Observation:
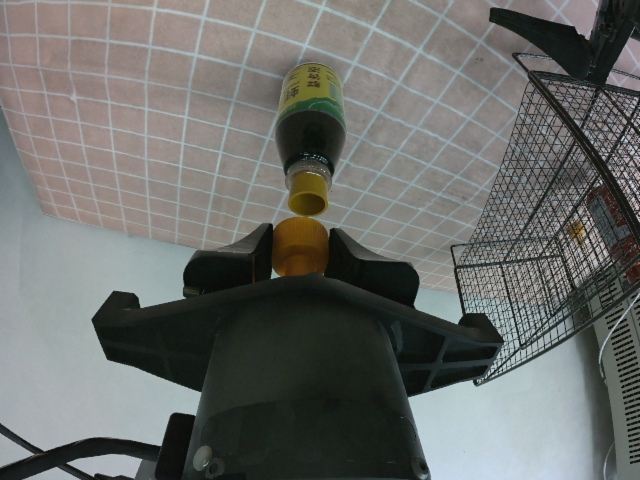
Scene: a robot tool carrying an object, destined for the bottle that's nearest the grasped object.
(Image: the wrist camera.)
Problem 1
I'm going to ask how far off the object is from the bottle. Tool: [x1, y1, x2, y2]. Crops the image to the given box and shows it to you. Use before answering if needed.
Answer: [250, 130, 420, 300]
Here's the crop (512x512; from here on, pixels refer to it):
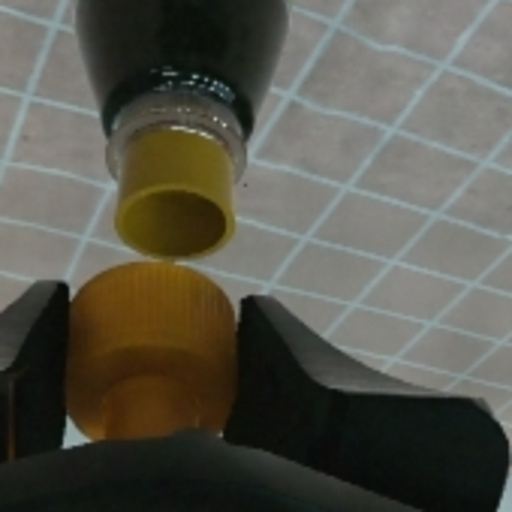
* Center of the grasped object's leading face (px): (151, 324)
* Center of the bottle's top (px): (174, 224)
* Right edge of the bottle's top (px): (236, 227)
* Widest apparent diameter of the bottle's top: 122 px
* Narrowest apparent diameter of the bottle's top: 77 px
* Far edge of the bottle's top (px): (173, 261)
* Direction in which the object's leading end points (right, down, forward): [-0.03, -0.69, 0.72]
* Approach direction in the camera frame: [0.00, -0.83, 0.55]
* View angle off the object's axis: 44°

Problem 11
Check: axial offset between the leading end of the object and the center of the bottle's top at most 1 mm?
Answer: No
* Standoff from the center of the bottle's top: 30.4 mm
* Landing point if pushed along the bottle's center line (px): (156, 199)

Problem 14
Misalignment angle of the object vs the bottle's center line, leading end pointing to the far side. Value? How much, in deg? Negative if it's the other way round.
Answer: 13

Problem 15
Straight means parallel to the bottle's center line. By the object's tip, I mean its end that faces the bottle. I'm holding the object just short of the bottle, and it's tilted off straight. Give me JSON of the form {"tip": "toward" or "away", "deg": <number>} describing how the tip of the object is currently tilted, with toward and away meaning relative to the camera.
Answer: {"tip": "away", "deg": 13}

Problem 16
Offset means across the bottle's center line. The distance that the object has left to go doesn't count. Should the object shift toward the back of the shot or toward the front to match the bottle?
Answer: Toward the back

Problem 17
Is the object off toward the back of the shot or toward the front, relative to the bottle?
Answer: Toward the front

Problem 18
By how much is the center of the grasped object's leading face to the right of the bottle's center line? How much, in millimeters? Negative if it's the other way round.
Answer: -3.9

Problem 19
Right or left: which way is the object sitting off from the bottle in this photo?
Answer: left
